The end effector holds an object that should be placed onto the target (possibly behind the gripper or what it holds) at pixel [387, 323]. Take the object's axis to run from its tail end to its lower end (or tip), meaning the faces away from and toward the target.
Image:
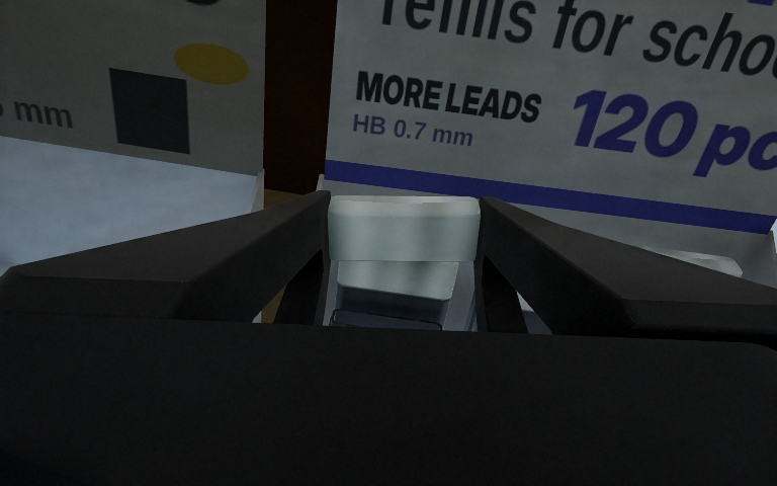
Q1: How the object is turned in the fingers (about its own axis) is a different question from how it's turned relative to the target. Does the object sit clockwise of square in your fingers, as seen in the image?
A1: No
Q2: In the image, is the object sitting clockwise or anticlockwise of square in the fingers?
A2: anticlockwise
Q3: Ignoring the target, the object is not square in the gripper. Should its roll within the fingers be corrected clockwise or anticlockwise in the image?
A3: Clockwise
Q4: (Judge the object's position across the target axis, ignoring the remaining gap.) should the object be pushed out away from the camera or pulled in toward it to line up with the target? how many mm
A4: pushed out away from the camera, 15 mm
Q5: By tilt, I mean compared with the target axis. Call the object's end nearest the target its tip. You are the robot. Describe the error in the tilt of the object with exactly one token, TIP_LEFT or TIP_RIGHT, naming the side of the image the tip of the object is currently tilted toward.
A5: TIP_RIGHT
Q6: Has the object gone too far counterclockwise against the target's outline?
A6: Yes
